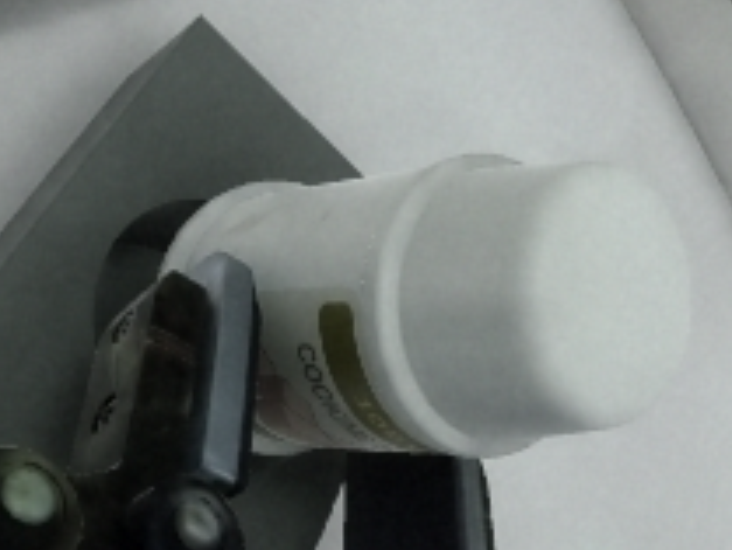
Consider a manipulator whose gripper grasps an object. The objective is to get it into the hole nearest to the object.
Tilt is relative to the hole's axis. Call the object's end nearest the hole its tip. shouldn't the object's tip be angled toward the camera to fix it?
yes
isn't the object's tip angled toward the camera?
no
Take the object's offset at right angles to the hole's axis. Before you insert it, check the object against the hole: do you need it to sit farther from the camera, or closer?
Closer
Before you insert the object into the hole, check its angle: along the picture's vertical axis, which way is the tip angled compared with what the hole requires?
Up
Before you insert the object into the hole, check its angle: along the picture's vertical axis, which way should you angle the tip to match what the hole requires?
Down
